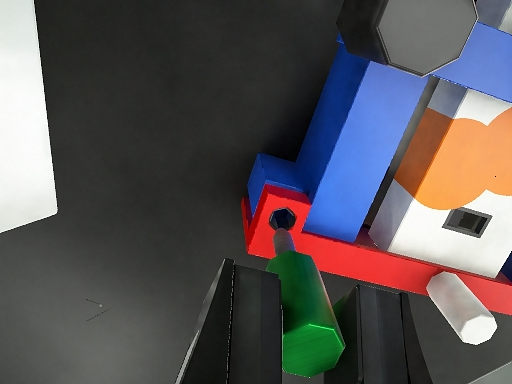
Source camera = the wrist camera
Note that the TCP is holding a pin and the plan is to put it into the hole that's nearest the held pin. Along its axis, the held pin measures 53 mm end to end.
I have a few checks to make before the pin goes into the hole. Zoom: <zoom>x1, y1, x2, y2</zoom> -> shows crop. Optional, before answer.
<zoom>190, 160, 330, 300</zoom>
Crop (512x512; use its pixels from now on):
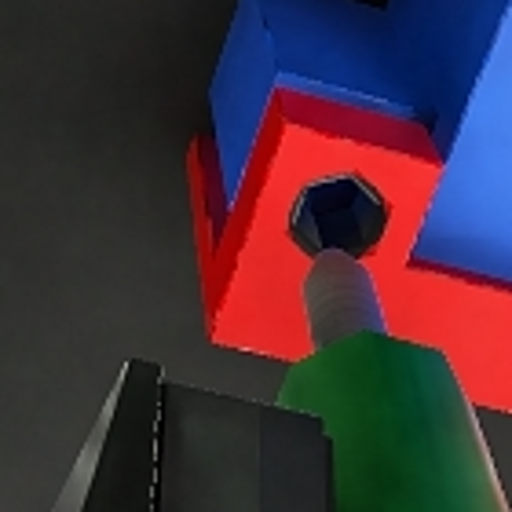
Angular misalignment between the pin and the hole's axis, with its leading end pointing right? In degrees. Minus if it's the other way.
1
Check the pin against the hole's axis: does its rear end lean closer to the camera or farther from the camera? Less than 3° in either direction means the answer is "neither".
neither
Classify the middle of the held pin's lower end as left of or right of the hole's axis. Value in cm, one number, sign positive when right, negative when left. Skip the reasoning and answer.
-0.17
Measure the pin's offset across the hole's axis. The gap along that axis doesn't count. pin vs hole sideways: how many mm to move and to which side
1.7 mm, right
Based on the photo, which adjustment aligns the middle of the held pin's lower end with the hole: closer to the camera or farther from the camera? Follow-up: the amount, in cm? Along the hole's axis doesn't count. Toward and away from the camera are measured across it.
0.30 cm farther
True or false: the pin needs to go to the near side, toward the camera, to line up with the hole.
False
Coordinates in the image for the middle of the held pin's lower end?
(331, 261)
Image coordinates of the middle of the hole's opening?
(338, 219)
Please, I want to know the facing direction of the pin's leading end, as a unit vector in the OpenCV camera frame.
[-0.06, -0.38, 0.92]
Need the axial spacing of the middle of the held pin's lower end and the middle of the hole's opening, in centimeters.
1.29
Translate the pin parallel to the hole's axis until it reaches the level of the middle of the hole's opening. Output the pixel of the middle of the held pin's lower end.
(313, 196)
